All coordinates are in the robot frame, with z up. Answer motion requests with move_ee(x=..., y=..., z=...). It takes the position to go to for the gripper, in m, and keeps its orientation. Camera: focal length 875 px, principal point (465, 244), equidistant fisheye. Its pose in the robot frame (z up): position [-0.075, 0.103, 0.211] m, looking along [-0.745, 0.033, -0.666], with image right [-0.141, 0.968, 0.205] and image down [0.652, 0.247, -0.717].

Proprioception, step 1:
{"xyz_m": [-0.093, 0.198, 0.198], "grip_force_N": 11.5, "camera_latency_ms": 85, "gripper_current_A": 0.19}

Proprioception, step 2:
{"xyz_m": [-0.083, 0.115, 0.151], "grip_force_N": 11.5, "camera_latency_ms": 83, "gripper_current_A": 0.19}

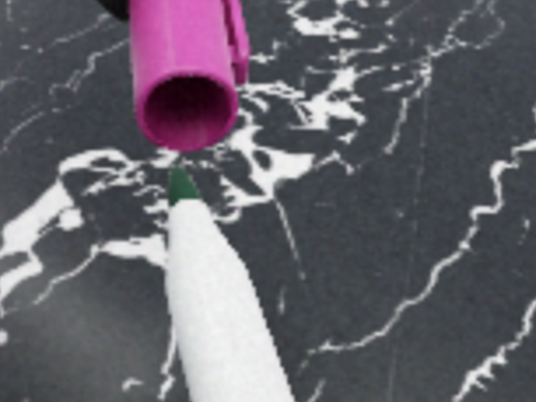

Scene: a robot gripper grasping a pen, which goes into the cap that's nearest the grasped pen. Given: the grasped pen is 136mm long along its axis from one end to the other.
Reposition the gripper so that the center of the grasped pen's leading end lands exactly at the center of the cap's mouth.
move_ee(x=-0.085, y=0.115, z=0.157)
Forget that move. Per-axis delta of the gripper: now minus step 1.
[0.010, -0.083, -0.047]
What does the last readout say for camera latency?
83 ms
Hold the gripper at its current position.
move_ee(x=-0.083, y=0.115, z=0.151)
